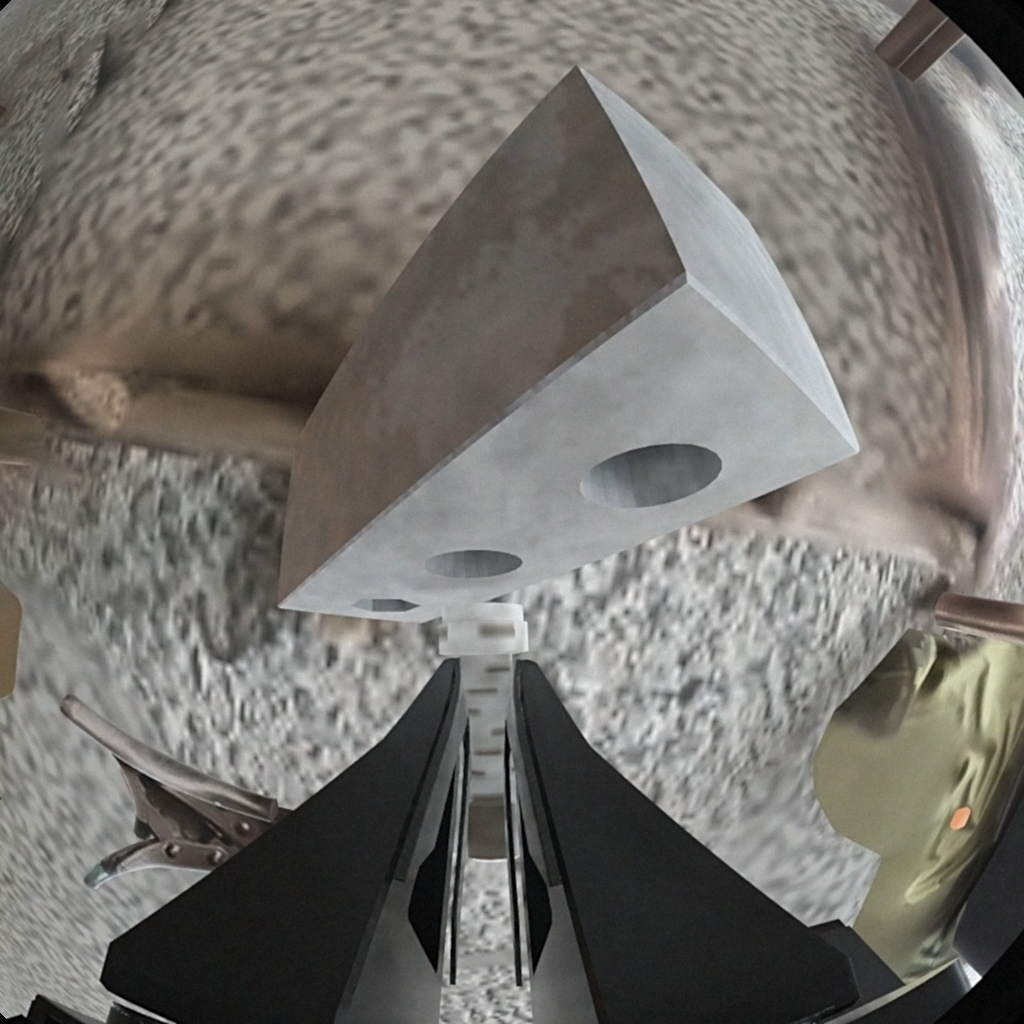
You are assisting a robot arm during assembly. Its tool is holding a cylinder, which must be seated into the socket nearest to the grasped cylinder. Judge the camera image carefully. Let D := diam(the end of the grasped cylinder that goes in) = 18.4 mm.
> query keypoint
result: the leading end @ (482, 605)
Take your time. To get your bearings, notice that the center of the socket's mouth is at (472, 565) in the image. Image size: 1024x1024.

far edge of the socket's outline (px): (473, 578)
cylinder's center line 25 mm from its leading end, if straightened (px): (488, 724)
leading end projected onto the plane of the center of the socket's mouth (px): (480, 573)
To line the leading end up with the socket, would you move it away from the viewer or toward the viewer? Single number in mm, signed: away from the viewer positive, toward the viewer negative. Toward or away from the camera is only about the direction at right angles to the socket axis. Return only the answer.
-6.6
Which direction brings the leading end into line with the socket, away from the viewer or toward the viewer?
toward
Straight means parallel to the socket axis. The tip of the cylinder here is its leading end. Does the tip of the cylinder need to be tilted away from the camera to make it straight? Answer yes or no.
yes
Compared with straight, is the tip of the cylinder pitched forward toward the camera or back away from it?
The tip is pitched forward toward the camera.
